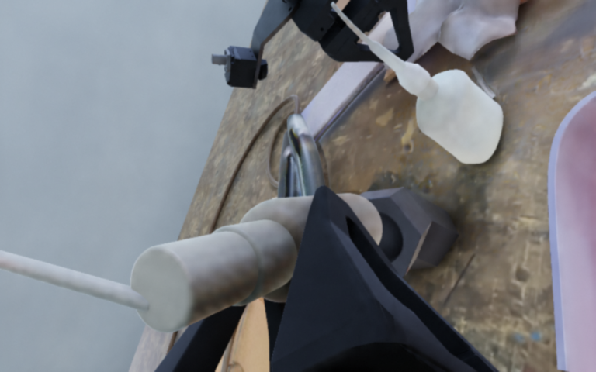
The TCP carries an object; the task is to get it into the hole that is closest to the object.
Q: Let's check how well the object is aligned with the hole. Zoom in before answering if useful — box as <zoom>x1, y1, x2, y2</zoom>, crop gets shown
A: <zoom>190, 52, 510, 372</zoom>
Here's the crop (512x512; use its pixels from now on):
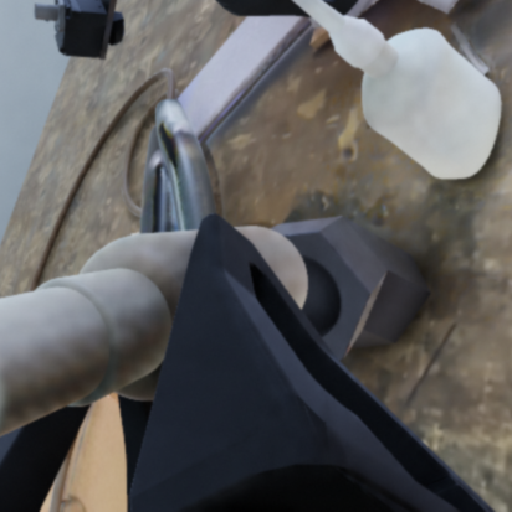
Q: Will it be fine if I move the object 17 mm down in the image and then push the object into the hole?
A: No. Swing the object's tail end 2° left and 9° down in the image, pivoting on its leading end. Then make that move, and push it straight in.
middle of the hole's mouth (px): (294, 298)
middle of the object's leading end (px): (255, 279)
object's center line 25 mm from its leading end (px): (225, 289)
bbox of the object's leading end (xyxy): [206, 226, 308, 332]
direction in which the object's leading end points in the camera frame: [0.45, 0.00, 0.89]
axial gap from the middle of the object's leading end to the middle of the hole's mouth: 39 mm
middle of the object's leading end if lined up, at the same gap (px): (255, 333)
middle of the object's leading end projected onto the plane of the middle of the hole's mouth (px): (295, 252)
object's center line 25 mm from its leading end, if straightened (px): (220, 303)
